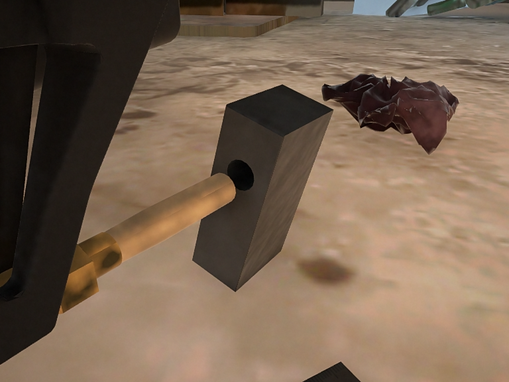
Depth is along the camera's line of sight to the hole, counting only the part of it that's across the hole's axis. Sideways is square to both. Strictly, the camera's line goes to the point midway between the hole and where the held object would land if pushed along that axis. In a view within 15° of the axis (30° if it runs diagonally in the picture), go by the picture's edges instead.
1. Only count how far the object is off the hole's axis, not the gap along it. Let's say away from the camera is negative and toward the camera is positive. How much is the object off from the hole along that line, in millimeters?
-1.5 mm

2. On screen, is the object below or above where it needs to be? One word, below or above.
below

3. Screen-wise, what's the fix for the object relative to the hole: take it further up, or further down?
Take it further up on the screen.

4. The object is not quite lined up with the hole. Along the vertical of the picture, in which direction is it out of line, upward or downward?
Downward
